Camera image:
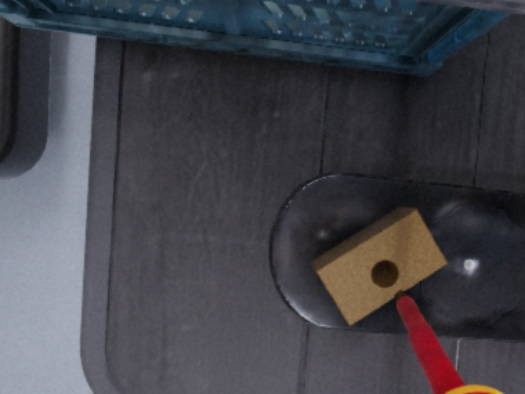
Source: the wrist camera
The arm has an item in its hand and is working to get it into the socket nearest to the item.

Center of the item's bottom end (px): [398, 292]
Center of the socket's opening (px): [385, 273]
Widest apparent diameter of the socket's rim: 28 px
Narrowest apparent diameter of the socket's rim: 27 px
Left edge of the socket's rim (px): [371, 274]
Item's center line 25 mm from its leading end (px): [409, 312]
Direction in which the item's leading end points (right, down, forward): [-0.12, -0.19, 0.97]
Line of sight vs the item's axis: 21°
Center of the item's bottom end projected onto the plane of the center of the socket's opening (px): [395, 289]

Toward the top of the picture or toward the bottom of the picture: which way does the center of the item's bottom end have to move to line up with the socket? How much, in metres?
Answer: 0.007 m up

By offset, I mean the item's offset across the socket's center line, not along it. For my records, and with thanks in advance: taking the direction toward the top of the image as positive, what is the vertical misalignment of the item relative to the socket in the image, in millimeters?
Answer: -7 mm

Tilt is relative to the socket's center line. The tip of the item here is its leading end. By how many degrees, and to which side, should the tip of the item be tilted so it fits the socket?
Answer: 4° to the left

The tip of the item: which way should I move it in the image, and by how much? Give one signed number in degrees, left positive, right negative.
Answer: 4°

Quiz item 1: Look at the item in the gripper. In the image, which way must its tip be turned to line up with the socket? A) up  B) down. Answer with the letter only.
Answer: B

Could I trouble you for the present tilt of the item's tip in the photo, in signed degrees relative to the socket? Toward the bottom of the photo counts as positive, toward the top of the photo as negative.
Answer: -8°
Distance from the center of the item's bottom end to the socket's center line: 0.009 m
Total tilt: 9°
